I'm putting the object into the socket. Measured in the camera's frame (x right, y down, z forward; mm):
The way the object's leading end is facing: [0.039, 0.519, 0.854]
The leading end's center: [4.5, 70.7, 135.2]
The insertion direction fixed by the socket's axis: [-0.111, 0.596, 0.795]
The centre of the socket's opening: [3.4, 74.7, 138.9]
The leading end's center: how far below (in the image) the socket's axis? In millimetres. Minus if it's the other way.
-1.0
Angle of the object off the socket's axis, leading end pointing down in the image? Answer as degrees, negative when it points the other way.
-6
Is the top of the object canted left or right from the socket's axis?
Left
